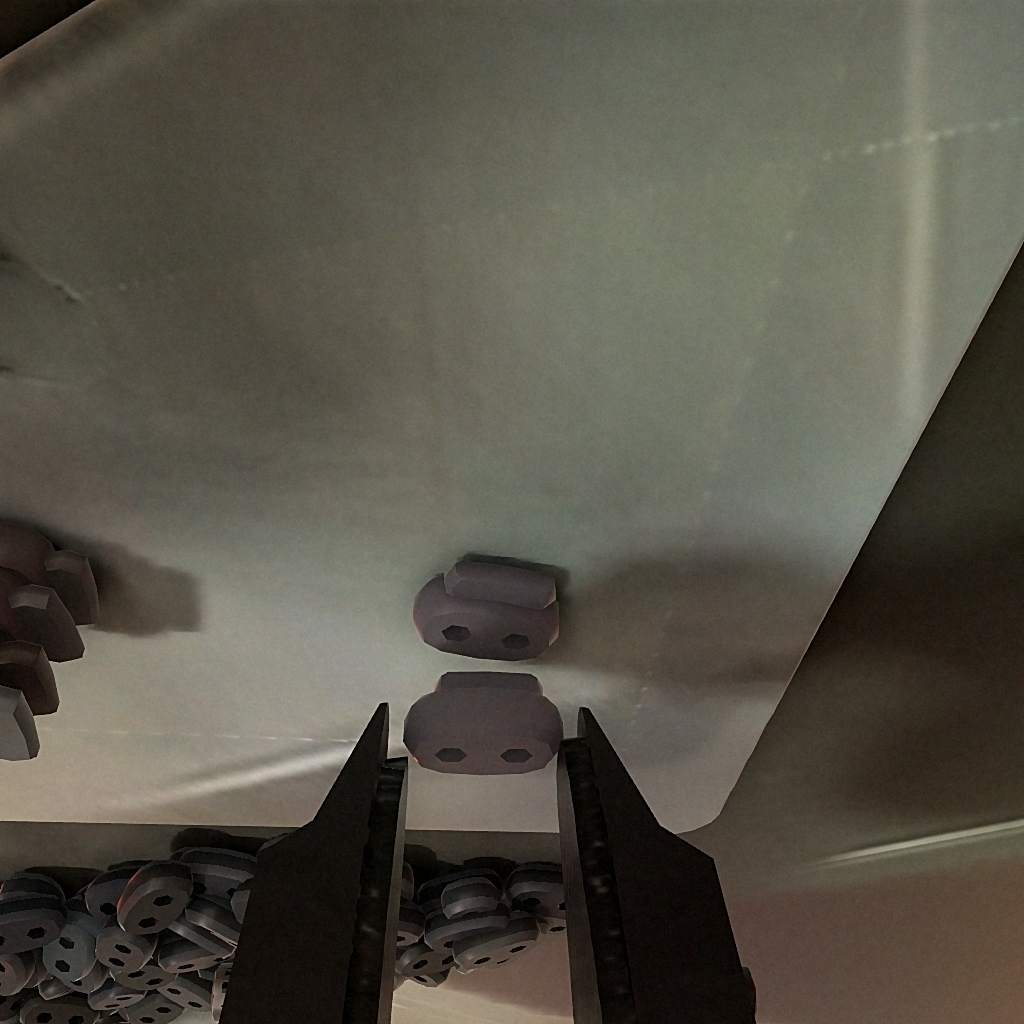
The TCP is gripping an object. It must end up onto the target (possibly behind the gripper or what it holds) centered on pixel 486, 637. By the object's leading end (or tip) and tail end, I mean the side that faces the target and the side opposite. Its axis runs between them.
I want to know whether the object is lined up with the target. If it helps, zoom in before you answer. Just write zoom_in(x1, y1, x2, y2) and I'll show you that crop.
zoom_in(370, 580, 610, 820)
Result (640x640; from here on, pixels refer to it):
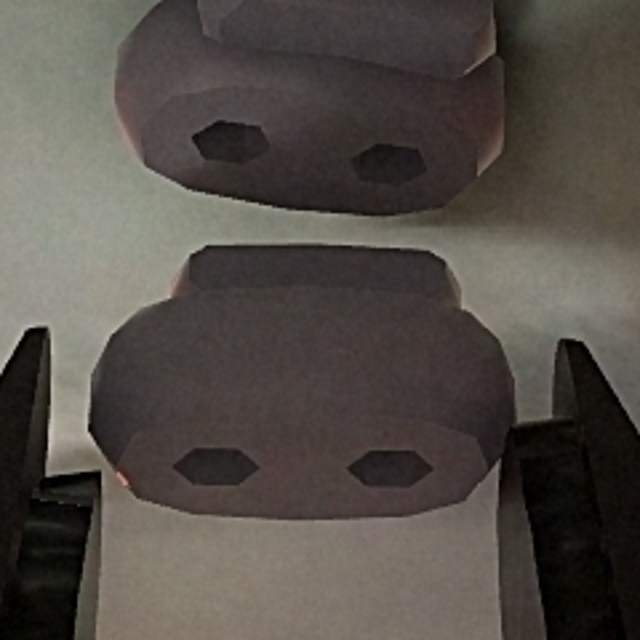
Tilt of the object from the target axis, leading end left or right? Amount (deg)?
1° left
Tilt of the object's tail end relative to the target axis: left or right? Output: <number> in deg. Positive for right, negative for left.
+1
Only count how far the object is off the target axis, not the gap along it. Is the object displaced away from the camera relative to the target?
Yes
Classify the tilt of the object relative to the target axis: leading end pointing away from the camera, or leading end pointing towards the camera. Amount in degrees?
1° away
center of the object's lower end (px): (303, 344)
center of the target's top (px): (310, 153)
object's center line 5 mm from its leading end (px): (303, 429)
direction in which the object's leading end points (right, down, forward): [-0.01, -0.76, 0.65]
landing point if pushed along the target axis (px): (306, 172)
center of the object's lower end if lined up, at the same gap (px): (307, 326)
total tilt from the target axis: 1°
